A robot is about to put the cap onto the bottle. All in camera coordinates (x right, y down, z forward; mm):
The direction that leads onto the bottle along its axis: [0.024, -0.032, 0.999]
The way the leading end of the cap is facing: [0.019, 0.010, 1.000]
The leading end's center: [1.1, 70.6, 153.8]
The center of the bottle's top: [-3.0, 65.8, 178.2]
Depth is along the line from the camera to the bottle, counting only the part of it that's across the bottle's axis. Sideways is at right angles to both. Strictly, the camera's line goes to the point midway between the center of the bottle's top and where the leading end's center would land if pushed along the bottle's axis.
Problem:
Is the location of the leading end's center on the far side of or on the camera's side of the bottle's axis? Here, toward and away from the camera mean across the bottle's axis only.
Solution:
far side

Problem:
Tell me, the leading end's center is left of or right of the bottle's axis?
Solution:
right

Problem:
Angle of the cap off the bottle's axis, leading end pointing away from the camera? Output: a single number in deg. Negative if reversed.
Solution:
+2
